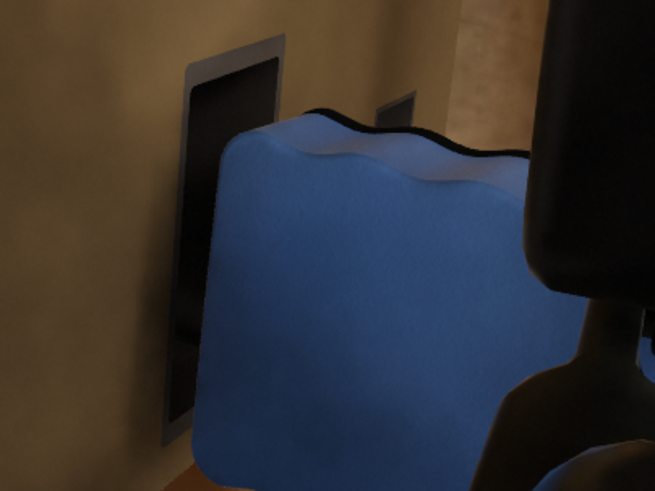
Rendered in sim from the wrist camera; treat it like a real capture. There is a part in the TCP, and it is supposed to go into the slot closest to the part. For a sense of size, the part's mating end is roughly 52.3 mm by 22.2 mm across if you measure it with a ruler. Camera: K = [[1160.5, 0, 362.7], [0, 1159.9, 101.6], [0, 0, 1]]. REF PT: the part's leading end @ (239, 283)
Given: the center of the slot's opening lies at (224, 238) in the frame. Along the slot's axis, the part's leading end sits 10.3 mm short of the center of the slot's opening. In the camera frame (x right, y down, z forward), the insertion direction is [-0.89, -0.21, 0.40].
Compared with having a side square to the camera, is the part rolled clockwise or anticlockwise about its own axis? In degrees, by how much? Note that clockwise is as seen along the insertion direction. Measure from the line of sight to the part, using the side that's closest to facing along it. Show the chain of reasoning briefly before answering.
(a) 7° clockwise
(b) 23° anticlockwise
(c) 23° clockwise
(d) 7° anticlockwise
Across its leading end, its midline runs from (223, 433) to (257, 124)
Square to the camera, that would run from (190, 446) to (286, 127)
So it's rolled about 23° anticlockwise
Final answer: b
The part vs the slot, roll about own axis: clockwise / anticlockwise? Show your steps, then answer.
Across its leading end, its midline runs from (223, 433) to (257, 124)
Matched to the slot, that would run from (229, 428) to (250, 126)
So it's rolled about 5° clockwise
Final answer: Clockwise
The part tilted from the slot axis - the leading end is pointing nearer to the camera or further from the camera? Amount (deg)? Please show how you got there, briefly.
If it were straight, the part would be seen about 63° from end-on
It's seen about 64° from end-on
Its back end leans 64 - 63 = 1° further from the camera, so its leading end points nearer to the camera
Final answer: 1° nearer
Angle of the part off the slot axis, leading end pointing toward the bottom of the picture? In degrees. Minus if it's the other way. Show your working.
Leading end at (239, 283)
30 mm back along its center line: (429, 338)
If it were straight, that would be at (427, 342)
The difference has a component of 4.2 px toward the top of the picture
At about 7.46 px/mm, that's 4.2 / 7.46 = 0.6 mm
Its back end leans asin(0.6 / 30) = 1° that way, so its leading end points toward the bottom of the picture
Final answer: 1
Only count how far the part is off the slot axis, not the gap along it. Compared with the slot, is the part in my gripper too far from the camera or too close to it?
It's too close to the camera.
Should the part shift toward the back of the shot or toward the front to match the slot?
Toward the back
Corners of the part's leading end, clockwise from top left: (216, 135), (293, 113), (259, 407), (182, 463)
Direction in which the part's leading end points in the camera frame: [-0.90, -0.19, 0.39]
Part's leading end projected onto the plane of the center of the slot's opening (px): (181, 264)
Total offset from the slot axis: 12.1 mm
